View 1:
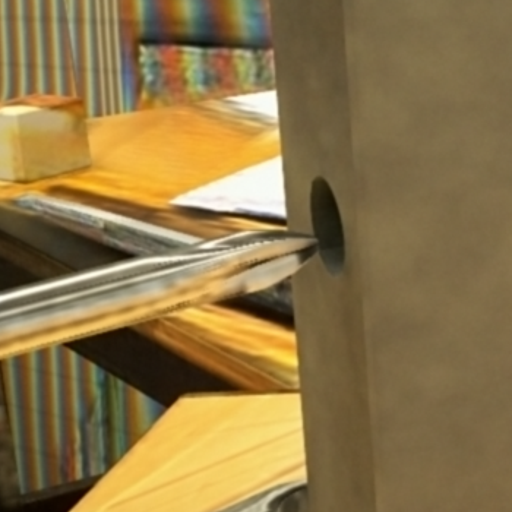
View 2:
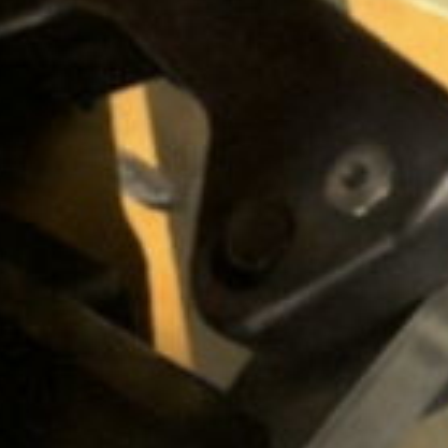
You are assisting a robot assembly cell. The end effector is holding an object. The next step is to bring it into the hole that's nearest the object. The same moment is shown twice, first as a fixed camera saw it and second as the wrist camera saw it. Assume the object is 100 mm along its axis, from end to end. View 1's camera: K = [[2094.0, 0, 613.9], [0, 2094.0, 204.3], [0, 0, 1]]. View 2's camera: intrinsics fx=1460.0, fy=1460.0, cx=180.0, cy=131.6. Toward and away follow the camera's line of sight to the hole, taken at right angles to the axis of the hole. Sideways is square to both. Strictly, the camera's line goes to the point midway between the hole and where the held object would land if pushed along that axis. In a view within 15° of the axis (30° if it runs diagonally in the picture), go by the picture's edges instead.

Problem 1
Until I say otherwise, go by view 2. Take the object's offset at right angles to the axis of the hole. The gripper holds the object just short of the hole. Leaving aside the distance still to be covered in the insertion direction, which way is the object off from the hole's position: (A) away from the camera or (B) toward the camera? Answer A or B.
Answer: A

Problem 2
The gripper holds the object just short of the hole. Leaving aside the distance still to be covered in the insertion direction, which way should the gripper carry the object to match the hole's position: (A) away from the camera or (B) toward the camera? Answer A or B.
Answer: B

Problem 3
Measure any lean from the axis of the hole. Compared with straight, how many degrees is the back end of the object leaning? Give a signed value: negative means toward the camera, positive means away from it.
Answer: +3°

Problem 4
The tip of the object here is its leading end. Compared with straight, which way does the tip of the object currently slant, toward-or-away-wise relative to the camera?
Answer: Toward the camera

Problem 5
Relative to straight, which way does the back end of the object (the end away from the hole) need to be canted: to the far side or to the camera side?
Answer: Camera side

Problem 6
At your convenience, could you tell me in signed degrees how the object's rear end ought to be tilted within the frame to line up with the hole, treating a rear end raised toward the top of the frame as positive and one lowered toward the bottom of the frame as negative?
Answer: -3°

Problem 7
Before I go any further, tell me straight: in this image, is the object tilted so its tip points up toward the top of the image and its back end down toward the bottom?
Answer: No

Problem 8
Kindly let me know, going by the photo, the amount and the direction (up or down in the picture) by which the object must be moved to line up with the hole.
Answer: Up, 3.8 mm

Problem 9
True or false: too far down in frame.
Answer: True
